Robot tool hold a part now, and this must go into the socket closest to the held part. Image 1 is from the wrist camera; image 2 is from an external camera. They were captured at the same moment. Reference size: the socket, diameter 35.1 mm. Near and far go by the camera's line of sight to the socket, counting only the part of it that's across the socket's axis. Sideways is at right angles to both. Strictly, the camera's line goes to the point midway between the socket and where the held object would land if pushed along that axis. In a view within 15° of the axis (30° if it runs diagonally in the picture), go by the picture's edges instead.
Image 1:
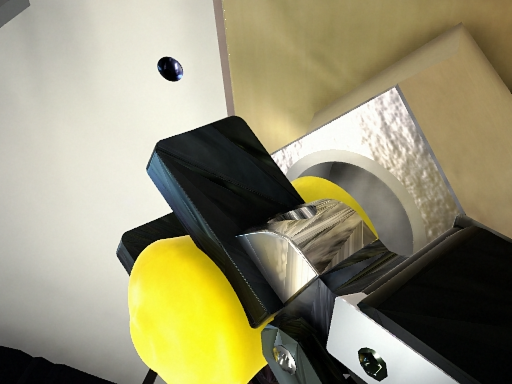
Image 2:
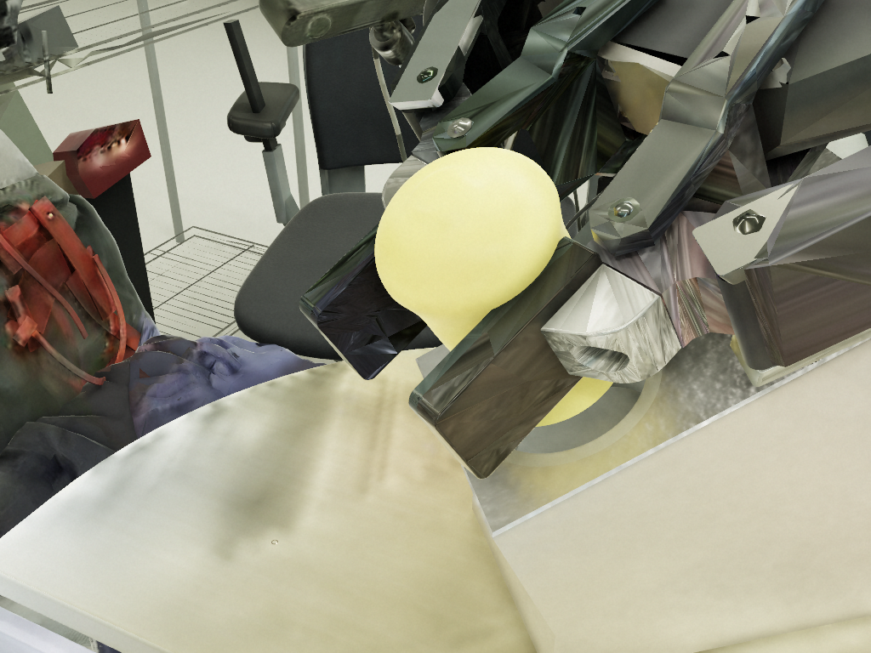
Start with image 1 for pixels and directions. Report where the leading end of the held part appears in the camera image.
(326, 245)
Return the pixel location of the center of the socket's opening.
(345, 229)
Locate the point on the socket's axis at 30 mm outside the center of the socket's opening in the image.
(273, 287)
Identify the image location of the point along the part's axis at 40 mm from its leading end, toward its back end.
(184, 322)
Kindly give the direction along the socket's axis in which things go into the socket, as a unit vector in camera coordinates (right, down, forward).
[0.61, -0.35, 0.71]
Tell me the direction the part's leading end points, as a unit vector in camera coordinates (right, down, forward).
[0.76, -0.31, 0.57]
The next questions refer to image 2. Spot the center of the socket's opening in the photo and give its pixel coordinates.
(560, 383)
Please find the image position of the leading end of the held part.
(544, 350)
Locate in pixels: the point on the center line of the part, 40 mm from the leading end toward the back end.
(462, 227)
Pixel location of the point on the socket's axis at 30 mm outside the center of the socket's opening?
(509, 276)
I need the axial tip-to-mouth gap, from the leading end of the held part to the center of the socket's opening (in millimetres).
9.5 mm
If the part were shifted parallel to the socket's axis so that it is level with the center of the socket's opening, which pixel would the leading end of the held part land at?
(559, 381)
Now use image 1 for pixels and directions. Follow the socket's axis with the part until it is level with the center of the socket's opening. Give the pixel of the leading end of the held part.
(346, 228)
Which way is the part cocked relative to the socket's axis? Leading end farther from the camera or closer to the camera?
closer
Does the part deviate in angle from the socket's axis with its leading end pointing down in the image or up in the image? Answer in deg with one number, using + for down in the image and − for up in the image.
8
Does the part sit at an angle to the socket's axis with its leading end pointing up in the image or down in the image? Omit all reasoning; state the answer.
down
